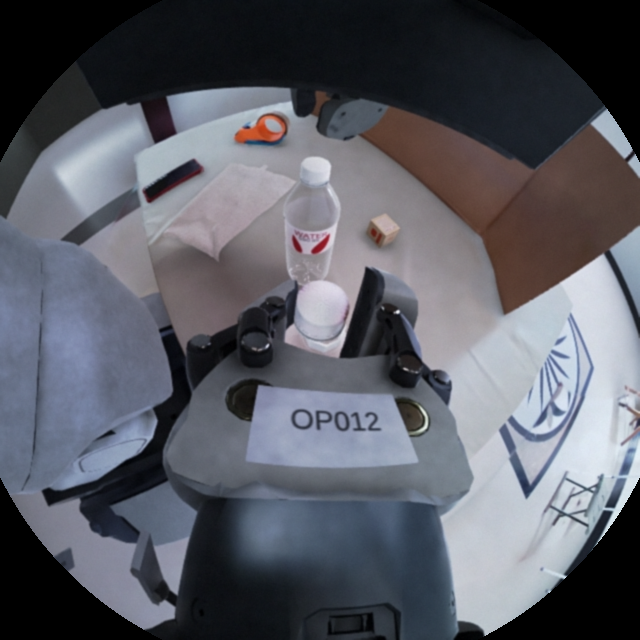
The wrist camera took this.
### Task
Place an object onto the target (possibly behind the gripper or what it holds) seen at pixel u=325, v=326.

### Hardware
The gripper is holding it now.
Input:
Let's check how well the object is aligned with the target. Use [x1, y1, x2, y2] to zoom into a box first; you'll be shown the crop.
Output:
[270, 290, 370, 390]
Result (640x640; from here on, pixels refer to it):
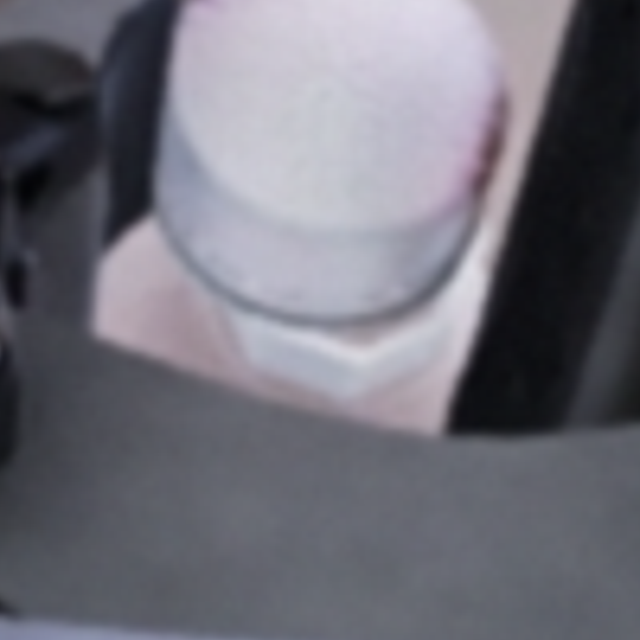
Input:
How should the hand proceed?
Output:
Swing the object's rear end 8.1° toward the camera, pivoting on its leading end. Shift the object 5.3 mm right and 2.6 mm toward the camera. Then guide it straight on.
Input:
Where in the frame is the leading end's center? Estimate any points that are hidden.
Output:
(316, 178)
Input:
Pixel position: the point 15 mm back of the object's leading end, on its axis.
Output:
(338, 101)
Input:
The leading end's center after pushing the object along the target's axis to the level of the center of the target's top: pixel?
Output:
(313, 191)
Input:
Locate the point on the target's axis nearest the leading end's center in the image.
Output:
(359, 218)
